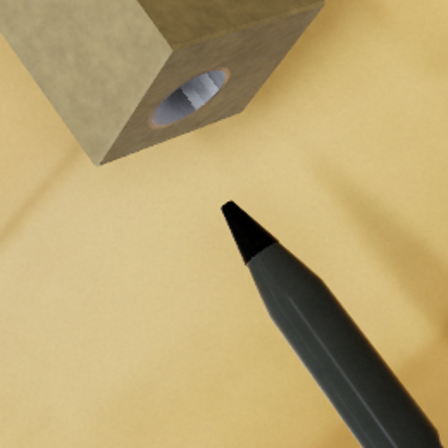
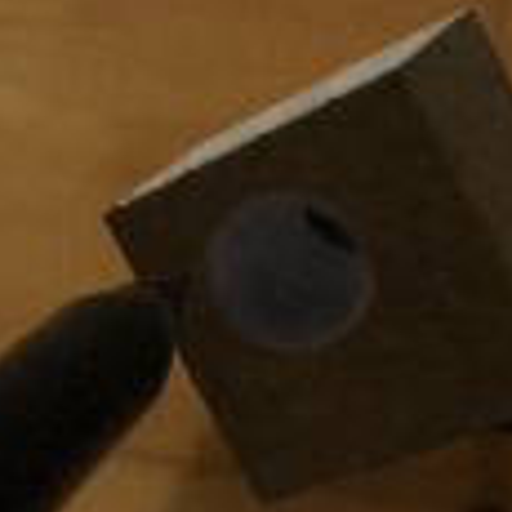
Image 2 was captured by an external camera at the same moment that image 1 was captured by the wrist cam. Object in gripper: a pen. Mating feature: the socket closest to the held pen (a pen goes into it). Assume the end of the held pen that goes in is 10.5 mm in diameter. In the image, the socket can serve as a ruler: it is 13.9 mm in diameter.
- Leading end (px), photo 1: (226, 204)
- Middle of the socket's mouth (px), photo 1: (189, 98)
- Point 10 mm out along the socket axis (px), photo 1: (225, 148)
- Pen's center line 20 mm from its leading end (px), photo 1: (302, 307)
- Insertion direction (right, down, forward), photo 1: [-0.59, -0.81, 0.08]
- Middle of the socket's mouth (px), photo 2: (285, 272)
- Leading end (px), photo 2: (181, 282)
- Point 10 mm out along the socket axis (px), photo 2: (253, 305)
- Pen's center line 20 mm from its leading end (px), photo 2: (93, 366)
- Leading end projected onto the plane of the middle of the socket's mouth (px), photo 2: (246, 225)
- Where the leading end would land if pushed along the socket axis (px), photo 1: (159, 111)

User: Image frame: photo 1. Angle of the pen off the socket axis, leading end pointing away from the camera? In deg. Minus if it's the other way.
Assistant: -0.3

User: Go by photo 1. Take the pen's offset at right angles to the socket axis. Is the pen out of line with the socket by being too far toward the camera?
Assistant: Yes

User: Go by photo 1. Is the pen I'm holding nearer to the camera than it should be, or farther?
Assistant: It's nearer than it should be.
